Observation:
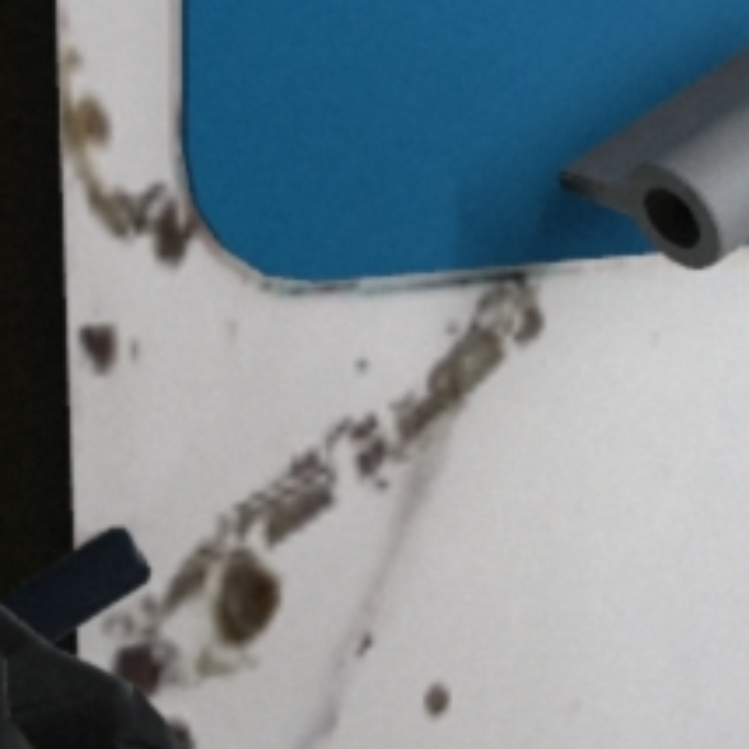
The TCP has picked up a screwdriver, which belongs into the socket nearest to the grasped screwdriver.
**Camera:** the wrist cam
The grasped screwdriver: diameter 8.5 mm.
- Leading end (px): (138, 548)
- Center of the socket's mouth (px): (671, 218)
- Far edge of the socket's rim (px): (655, 228)
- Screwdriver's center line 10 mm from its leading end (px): (73, 590)
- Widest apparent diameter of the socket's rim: 73 px
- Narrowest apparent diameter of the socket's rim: 39 px
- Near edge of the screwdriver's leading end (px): (136, 549)
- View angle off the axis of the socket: 58°
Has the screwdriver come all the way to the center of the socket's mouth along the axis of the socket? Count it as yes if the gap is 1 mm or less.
No
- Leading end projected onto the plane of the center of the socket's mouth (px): (636, 211)
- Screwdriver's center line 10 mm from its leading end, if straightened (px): (75, 591)
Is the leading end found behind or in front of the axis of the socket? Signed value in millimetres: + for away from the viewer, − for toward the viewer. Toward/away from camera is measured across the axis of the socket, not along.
+6
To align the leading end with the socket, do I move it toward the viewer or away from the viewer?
Toward
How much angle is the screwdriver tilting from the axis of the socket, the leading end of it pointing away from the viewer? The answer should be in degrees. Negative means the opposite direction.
-12
